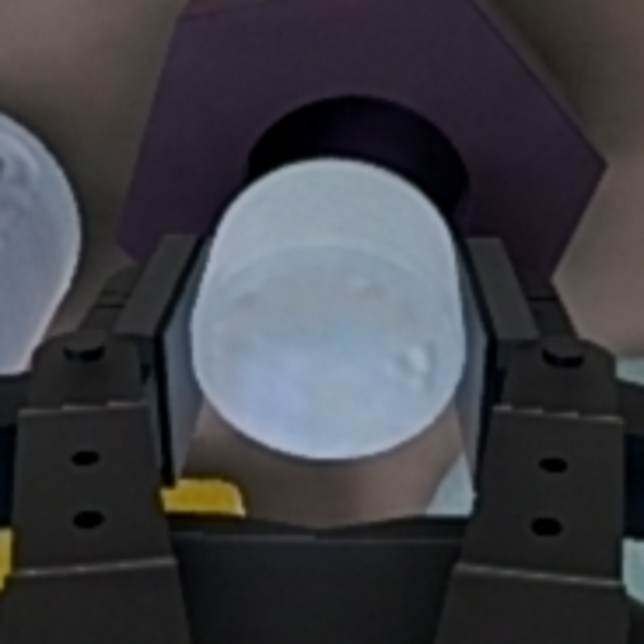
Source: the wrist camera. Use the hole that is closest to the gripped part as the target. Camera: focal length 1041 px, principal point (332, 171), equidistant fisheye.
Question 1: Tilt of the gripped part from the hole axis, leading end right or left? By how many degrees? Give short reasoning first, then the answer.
Leading end at (333, 266)
20 mm back along its center line: (327, 340)
If it were straight, that would be at (326, 337)
The difference has a component of 0.9 px right
At about 7.27 px/mm, that's 0.9 / 7.27 = 0.1 mm
Its rear end leans asin(0.1 / 20) = 0° that way
=> 0°
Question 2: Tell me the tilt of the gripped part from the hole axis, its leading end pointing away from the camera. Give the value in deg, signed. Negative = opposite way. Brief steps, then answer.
If it were straight, the gripped part would be seen about 30° from end-on
It's seen about 31° from end-on
Its rear end leans 31 - 30 = 1° away from the camera, so its leading end points towards the camera
=> -1
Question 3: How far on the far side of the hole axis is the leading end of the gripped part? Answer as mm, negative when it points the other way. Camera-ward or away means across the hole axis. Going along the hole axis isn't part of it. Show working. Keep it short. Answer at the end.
Leading end at (333, 266), hole at (354, 206)
Gap along the axis ≈ 12.1 mm
Pushed straight in, it lands at (337, 229)
Its miss has a component of 24.3 px away from the camera
Scale that way ≈ 5.44 px/mm
Offset = 24.3 / 5.44 = 4.5 mm
=> 4.5
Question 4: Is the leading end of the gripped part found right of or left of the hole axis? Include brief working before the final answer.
Leading end at (333, 266), hole at (354, 206)
Gap along the axis ≈ 12.1 mm
Pushed straight in, it lands at (337, 229)
Its miss has a component of 14.9 px left
Scale that way ≈ 6.12 px/mm
Offset = 14.9 / 6.12 = 2.4 mm
=> left
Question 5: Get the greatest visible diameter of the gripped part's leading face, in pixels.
241 px
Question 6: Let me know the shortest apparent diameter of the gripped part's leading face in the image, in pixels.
208 px
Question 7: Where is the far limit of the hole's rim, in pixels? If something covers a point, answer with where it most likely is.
(345, 307)
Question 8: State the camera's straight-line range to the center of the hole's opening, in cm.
16.9 cm
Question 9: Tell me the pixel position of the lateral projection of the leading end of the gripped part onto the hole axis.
(351, 242)
